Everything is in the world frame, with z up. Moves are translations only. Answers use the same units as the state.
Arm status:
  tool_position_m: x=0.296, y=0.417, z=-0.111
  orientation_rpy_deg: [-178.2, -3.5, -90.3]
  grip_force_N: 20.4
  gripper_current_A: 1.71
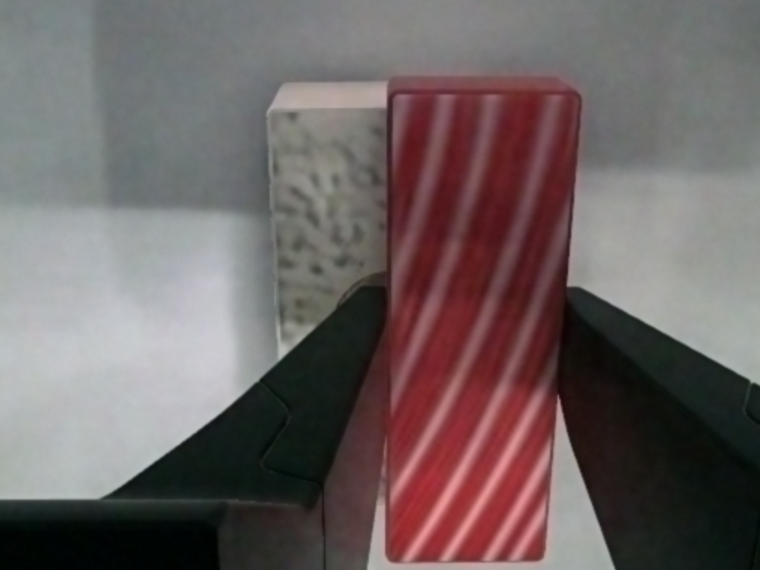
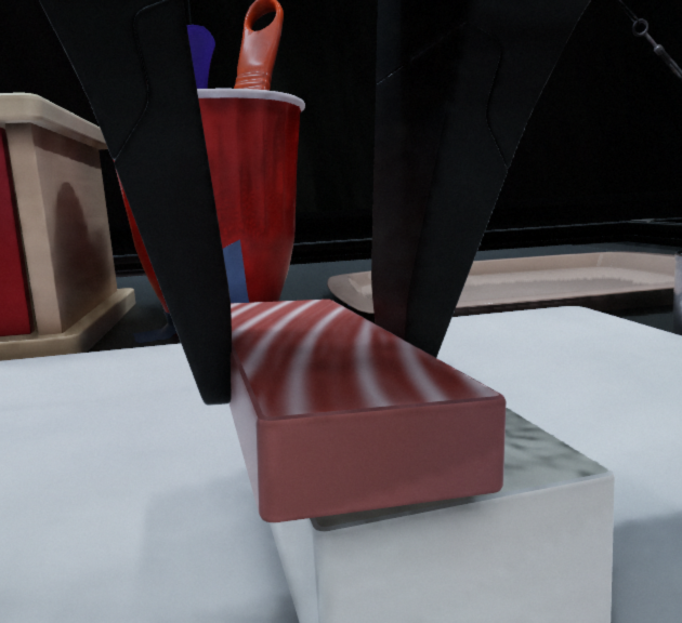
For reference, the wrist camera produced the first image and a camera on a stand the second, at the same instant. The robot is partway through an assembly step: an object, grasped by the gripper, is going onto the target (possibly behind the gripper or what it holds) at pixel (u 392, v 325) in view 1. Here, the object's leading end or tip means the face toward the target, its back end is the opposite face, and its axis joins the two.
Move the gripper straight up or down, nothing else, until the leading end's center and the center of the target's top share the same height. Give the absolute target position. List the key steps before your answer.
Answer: Now at x=0.296, y=0.417, z=-0.111
Move by x=0.000, y=0.000, z=-0.002
x: 0.296 + 0.000 = 0.296
y: 0.417 + 0.000 = 0.417
z: -0.111 - 0.002 = -0.113
So: x=0.296, y=0.417, z=-0.113
